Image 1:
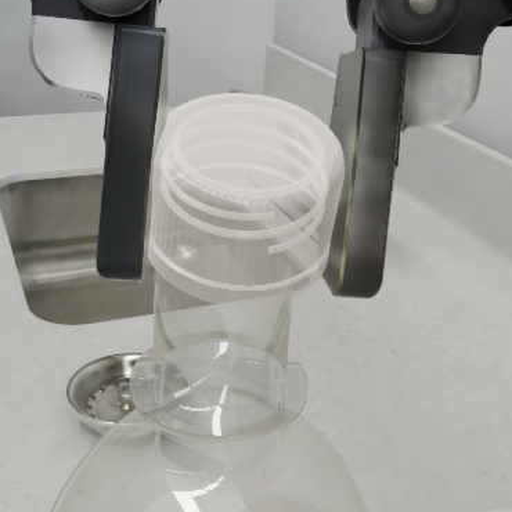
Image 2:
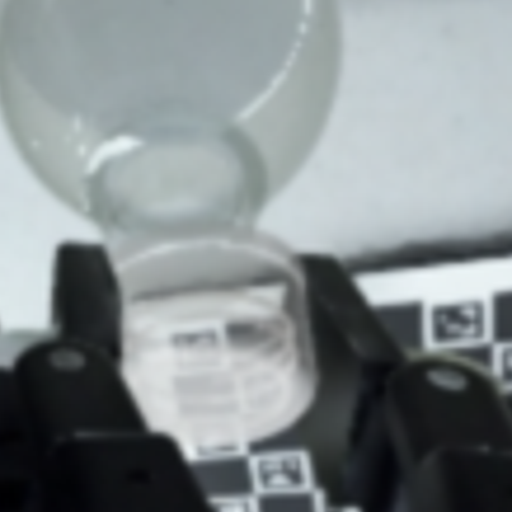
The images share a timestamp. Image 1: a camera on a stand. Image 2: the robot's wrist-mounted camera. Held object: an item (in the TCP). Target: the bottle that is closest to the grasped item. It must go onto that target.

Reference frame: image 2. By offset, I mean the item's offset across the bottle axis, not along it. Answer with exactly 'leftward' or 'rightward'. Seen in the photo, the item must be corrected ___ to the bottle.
leftward
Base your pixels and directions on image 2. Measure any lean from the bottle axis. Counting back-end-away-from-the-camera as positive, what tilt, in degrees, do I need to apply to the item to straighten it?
-18 degrees
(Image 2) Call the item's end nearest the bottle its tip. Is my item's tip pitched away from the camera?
No.
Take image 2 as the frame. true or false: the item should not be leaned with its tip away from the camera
false
